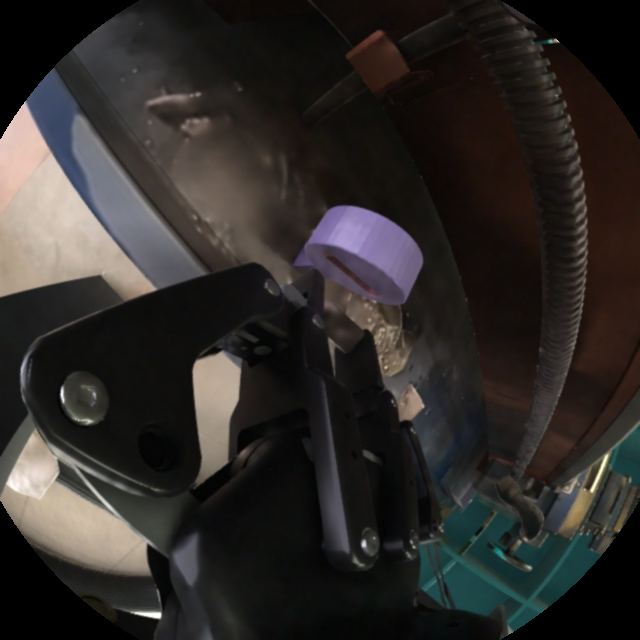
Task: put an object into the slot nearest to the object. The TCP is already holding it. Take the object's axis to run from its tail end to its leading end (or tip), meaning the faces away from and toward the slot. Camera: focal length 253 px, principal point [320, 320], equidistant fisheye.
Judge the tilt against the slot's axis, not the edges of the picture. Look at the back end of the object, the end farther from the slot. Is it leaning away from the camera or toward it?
Toward it
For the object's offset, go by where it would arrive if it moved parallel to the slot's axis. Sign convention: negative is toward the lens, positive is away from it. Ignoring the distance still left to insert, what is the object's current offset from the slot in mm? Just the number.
-8.5
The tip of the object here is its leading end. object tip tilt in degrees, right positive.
11.1
